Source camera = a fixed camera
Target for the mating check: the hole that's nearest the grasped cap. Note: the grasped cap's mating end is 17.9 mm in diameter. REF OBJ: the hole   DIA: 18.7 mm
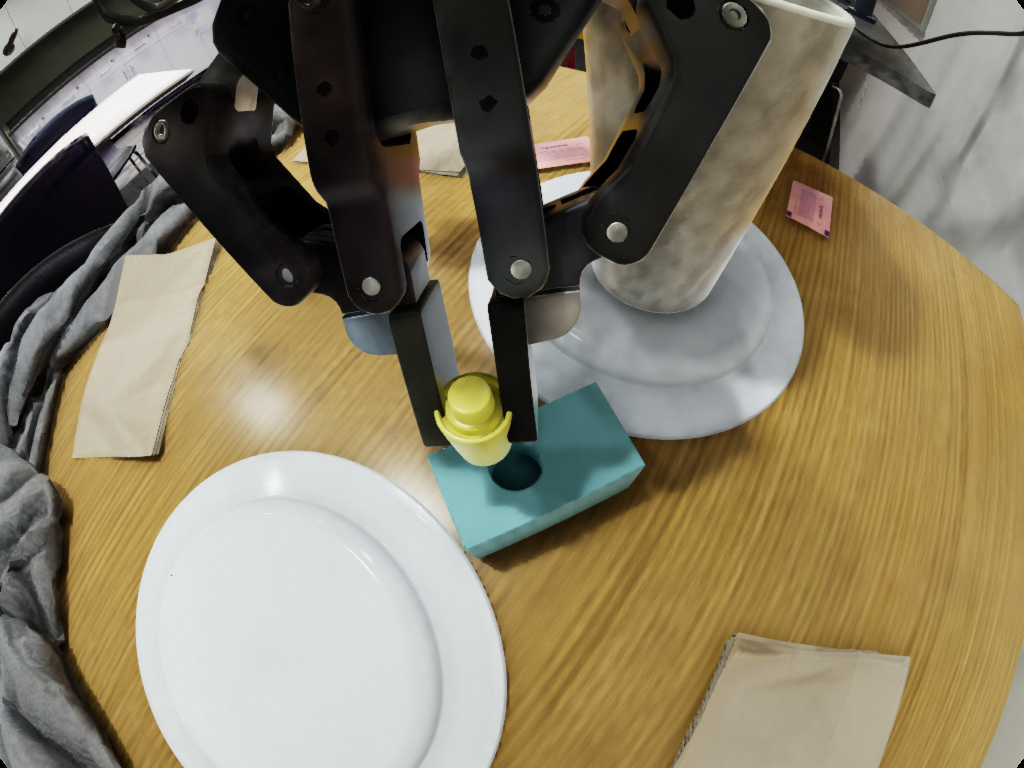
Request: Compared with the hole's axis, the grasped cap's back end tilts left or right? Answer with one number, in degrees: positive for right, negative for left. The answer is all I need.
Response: -1
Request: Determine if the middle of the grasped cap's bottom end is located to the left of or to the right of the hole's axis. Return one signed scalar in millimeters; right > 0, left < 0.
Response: -7.4
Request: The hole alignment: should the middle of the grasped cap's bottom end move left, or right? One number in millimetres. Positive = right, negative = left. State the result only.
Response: 7.4
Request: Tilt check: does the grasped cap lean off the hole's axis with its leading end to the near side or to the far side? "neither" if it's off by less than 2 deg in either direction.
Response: neither
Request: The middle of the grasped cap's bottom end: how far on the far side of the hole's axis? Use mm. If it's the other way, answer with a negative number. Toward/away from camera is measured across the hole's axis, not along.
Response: -0.4
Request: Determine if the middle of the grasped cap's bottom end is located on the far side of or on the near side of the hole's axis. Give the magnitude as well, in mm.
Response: 0.4 mm to the near side
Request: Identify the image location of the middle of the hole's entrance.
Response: (515, 463)
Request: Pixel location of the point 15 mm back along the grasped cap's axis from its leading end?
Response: (476, 417)
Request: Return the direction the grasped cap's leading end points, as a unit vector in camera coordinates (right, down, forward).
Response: [0.07, 0.48, 0.87]
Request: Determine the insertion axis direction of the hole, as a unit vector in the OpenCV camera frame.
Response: [0.05, 0.47, 0.88]
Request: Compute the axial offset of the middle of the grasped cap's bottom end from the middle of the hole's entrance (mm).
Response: 28.4
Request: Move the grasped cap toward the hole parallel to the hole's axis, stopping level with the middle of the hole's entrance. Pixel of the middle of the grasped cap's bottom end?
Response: (493, 469)
